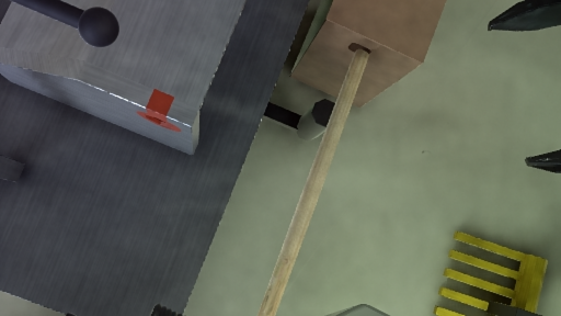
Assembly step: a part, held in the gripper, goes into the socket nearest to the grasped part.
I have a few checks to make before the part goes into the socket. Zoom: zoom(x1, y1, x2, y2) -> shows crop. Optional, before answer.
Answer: zoom(320, 0, 430, 110)
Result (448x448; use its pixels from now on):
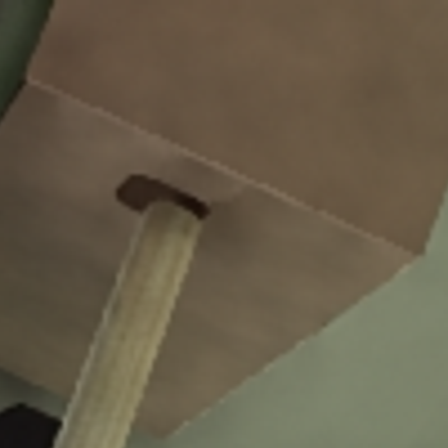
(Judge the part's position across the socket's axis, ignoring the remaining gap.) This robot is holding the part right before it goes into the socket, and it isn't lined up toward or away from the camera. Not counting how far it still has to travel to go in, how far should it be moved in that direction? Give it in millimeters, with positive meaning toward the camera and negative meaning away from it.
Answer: -3.6 mm
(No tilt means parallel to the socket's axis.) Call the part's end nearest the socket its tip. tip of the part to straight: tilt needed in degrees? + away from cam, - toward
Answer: -24°
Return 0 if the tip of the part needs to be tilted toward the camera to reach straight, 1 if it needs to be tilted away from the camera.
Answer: 0
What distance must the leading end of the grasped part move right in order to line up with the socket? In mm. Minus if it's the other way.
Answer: -2.1
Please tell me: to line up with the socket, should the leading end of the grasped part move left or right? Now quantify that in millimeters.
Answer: left, 2.1 mm
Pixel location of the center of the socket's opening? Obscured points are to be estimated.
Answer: (161, 202)
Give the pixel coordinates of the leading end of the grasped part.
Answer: (170, 223)
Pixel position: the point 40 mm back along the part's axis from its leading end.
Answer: (93, 432)
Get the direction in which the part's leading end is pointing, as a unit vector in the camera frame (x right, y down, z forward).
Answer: [0.32, -0.76, 0.56]
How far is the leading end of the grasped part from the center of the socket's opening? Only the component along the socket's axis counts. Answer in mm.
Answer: 3.9 mm
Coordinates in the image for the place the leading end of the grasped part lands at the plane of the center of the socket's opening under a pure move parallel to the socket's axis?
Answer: (180, 197)
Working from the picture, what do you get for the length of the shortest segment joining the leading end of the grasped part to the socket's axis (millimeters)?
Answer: 4.2 mm
